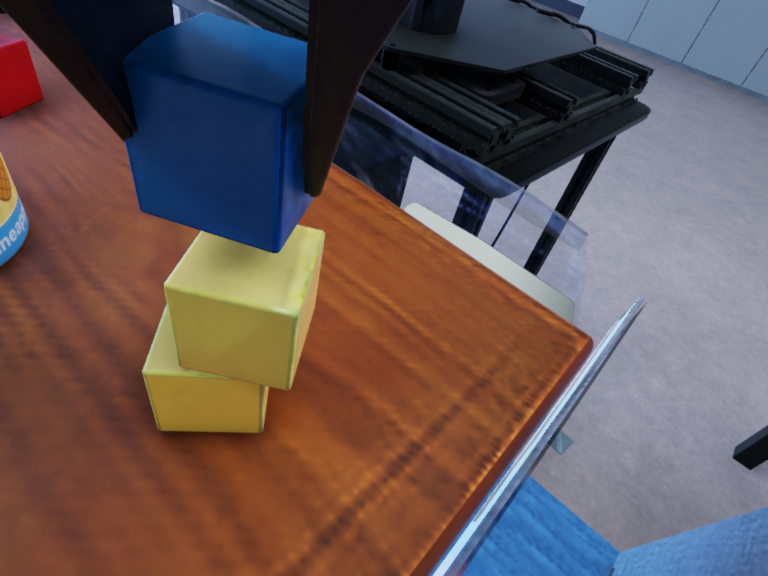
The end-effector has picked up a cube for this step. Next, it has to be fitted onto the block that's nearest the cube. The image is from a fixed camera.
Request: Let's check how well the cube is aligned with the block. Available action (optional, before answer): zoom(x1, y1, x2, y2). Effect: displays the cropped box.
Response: zoom(0, 0, 470, 470)
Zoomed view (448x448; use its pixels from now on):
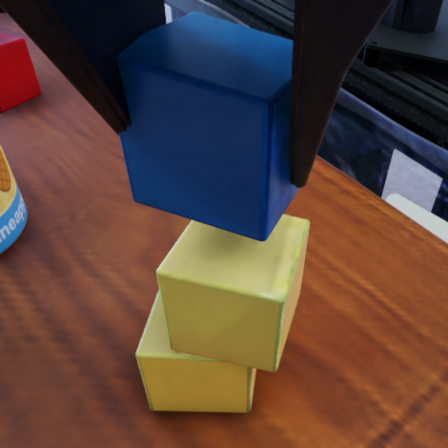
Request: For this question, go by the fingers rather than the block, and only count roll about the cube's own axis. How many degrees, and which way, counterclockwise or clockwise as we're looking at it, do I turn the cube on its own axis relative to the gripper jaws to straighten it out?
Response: 12 degrees counterclockwise
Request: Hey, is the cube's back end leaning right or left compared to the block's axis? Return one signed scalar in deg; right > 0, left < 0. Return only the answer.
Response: 0
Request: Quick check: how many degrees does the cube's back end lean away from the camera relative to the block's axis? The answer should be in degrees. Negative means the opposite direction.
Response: -1
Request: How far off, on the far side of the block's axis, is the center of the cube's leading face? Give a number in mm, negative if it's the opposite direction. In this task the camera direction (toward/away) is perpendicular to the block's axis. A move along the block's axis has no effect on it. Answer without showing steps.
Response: 3
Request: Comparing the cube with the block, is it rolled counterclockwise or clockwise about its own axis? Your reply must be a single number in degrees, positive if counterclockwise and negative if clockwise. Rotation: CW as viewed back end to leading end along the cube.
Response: -8
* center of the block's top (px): (240, 243)
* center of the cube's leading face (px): (231, 186)
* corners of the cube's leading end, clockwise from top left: (131, 202), (204, 139), (312, 172), (264, 244)
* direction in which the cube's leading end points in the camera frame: [-0.19, 0.70, 0.69]
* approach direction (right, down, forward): [-0.19, 0.71, 0.68]
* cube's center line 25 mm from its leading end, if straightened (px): (229, 73)
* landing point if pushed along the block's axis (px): (231, 234)
